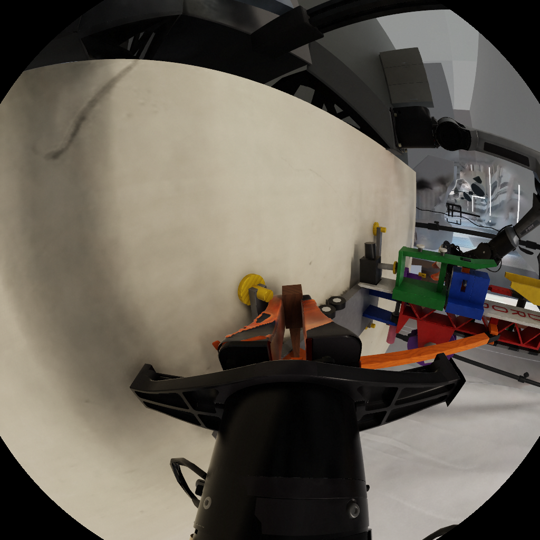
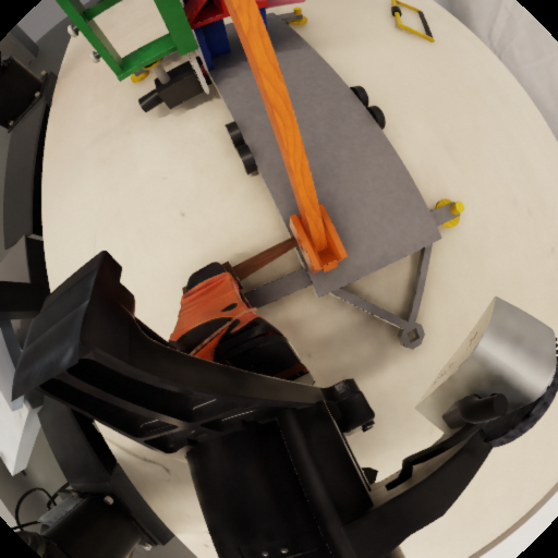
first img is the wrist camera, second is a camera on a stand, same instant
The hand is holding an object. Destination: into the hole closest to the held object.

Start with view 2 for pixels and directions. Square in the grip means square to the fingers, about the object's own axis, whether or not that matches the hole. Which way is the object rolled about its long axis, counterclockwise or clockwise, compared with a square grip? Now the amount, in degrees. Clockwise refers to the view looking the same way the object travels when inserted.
Can't tell exactly from this view: probably between 3.0° clockwise and 42.0° counterclockwise. I'd look again from closer, or from another side.
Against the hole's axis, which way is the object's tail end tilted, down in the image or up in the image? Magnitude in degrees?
Down, 4.6°
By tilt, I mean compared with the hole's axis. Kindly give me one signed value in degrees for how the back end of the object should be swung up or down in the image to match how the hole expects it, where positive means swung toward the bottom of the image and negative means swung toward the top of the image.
-4.6°
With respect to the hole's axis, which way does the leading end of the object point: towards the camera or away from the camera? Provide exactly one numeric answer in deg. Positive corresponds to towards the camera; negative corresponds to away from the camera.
-5.0
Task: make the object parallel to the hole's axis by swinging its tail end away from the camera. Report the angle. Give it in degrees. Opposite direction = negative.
5.0
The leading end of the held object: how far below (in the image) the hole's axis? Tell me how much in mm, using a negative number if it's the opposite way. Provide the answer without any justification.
-2.6
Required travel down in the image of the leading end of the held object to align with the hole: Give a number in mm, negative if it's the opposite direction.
2.6
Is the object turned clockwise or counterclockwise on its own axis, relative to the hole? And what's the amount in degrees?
Can't tell exactly from this view: somewhere between 15.0° clockwise and 29.0° counterclockwise. A closer look or another angle would help.
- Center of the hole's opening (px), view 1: (296, 359)
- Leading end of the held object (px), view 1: (296, 355)
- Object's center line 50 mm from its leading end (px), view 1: (293, 313)
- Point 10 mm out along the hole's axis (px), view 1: (296, 351)
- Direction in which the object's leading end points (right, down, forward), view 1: [0.12, 0.88, 0.45]
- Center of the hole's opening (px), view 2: (300, 243)
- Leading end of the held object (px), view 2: (296, 240)
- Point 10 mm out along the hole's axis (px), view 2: (284, 250)
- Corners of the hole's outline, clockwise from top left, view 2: (297, 235), (300, 240), (303, 251), (300, 246)
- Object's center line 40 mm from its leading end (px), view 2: (235, 274)
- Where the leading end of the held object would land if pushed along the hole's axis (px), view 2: (298, 239)
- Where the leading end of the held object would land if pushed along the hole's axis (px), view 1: (296, 356)
